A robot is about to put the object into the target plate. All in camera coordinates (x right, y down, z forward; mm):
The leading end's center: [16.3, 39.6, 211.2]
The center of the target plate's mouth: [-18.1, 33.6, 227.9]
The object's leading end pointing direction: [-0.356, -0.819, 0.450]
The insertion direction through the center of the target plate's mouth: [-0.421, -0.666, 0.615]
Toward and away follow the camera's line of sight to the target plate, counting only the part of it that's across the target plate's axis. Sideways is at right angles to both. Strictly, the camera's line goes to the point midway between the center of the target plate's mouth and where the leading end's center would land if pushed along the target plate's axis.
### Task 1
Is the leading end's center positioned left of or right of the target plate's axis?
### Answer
right

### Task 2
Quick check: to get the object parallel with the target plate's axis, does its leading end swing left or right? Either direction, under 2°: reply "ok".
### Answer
left

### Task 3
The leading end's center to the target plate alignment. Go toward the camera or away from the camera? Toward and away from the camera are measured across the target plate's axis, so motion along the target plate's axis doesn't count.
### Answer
away

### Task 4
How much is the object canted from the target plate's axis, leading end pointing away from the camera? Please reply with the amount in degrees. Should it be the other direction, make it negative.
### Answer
-12
